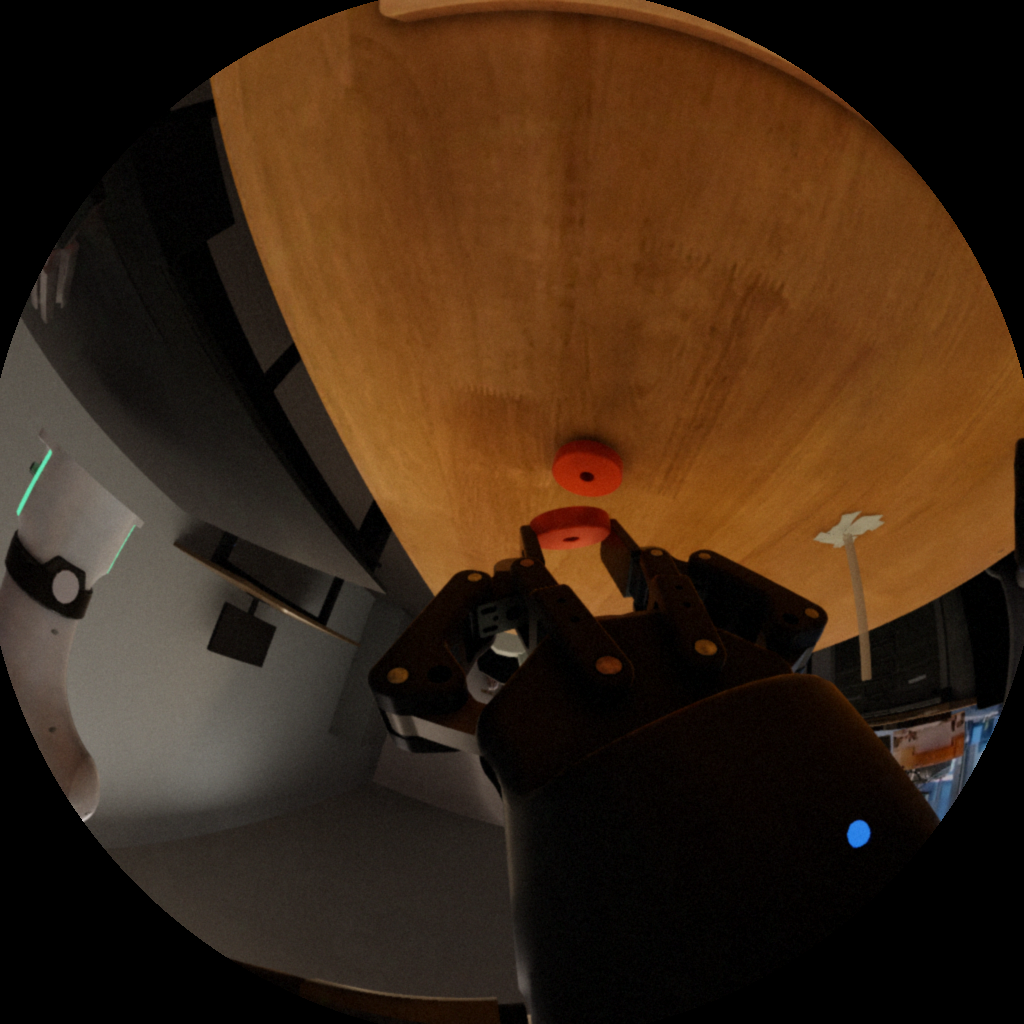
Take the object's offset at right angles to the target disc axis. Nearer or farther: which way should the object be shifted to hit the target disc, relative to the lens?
Farther
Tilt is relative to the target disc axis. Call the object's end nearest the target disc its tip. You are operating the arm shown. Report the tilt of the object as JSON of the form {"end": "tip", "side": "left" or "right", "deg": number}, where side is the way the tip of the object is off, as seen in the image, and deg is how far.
{"end": "tip", "side": "left", "deg": 17.4}
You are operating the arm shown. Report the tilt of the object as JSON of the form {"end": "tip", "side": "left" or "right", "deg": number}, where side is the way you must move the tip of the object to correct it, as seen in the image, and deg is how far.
{"end": "tip", "side": "right", "deg": 17.4}
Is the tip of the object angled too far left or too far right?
Too far left
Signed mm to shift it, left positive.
-5 mm
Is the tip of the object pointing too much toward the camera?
Yes
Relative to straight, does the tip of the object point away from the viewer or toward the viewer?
toward
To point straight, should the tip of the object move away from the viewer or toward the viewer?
away
